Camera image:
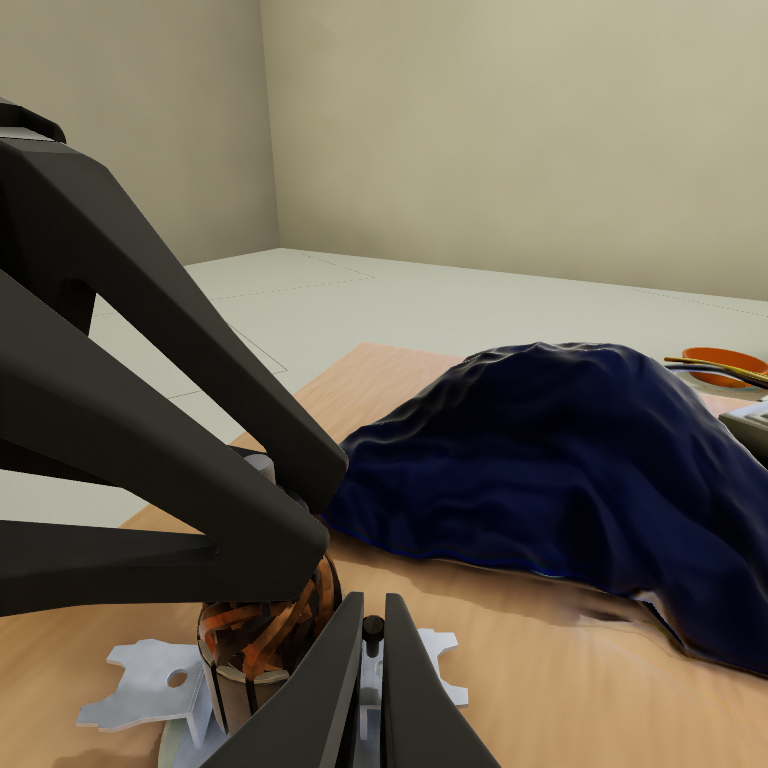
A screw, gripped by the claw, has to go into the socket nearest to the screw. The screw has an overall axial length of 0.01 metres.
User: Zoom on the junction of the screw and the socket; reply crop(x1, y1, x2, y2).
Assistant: crop(320, 590, 430, 700)
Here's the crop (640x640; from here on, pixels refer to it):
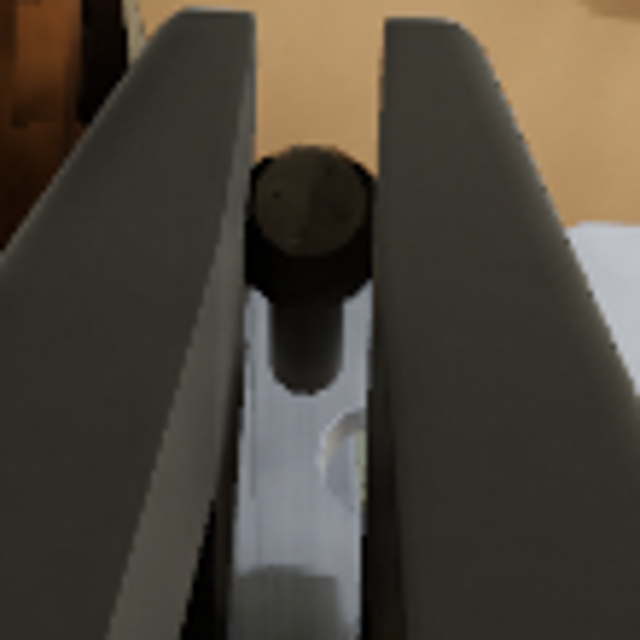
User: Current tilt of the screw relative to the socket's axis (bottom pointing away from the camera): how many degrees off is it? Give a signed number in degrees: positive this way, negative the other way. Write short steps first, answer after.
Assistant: If it were straight, the screw would be seen about 35° from end-on
It's seen about 30° from end-on
Its rear end leans 35 - 30 = 5° toward the camera, so its bottom points away from the camera
Final answer: 5
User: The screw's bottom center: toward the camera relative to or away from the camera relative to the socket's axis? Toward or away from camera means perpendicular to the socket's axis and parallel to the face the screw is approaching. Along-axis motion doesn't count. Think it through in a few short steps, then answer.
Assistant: Bottom at (306, 365), socket at (376, 459)
Gap along the axis ≈ 7.7 mm
Pushed straight in, it lands at (306, 499)
Its miss has a component of 40.1 px toward the camera
Scale that way ≈ 25.84 px/mm
Offset = 40.1 / 25.84 = 1.6 mm
Final answer: Toward
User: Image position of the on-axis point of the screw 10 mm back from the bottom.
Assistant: (309, 200)
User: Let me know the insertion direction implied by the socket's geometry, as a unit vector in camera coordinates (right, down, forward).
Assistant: [-0.01, 0.91, 0.42]
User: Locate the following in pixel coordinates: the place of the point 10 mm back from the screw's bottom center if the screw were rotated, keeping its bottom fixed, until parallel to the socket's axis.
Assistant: (305, 177)
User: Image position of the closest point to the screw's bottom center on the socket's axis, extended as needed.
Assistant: (378, 325)
